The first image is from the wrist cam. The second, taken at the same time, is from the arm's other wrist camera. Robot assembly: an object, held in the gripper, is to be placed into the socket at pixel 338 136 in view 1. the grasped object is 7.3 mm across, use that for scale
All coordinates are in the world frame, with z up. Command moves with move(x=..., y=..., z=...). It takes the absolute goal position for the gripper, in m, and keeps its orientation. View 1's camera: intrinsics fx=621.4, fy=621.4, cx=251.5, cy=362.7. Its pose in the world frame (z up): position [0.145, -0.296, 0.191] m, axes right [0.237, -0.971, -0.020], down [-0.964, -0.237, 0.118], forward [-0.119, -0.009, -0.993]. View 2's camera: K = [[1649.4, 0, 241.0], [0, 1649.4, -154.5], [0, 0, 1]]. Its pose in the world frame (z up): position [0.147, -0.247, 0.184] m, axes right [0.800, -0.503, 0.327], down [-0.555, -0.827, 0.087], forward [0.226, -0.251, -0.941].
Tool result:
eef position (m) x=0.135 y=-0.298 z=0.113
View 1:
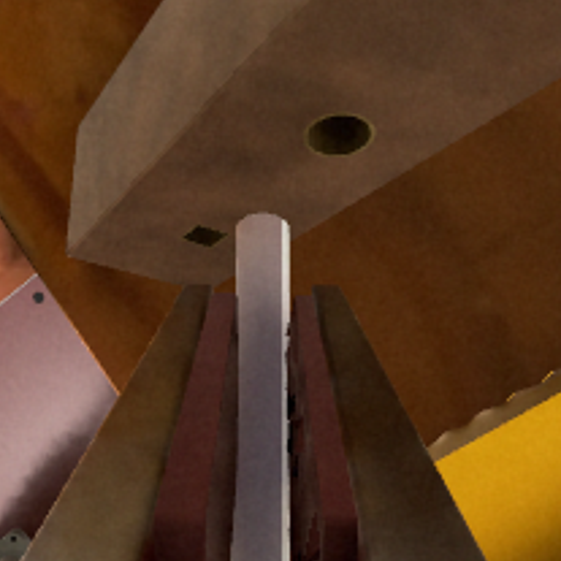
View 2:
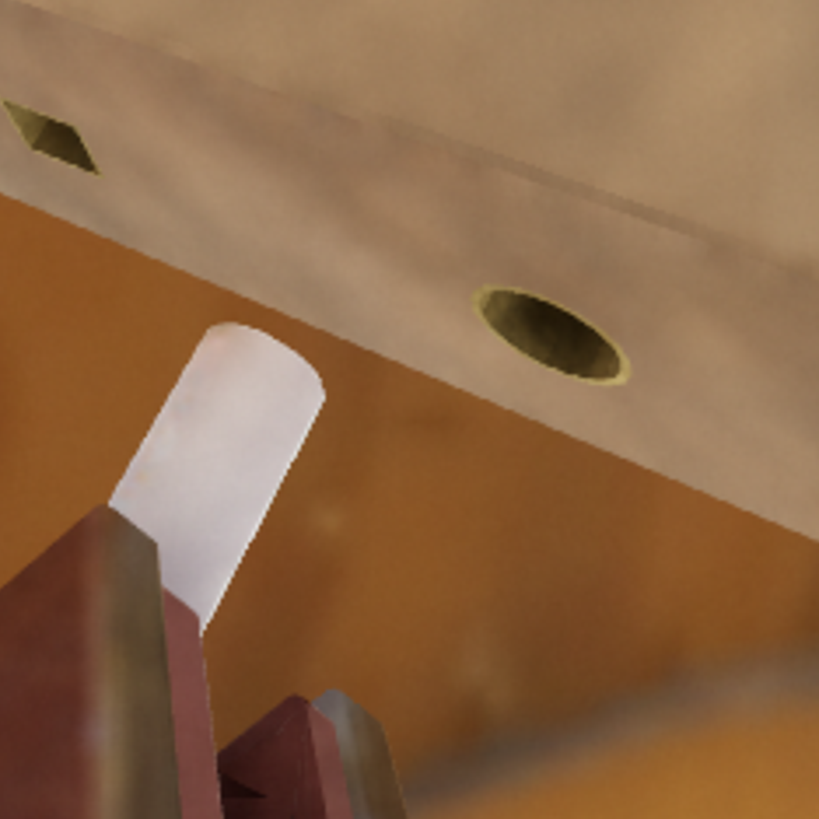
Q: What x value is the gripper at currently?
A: 0.135

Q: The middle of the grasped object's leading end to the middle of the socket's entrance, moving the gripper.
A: move(x=0.148, y=-0.305, z=0.117)

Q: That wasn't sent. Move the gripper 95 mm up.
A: move(x=0.135, y=-0.298, z=0.208)
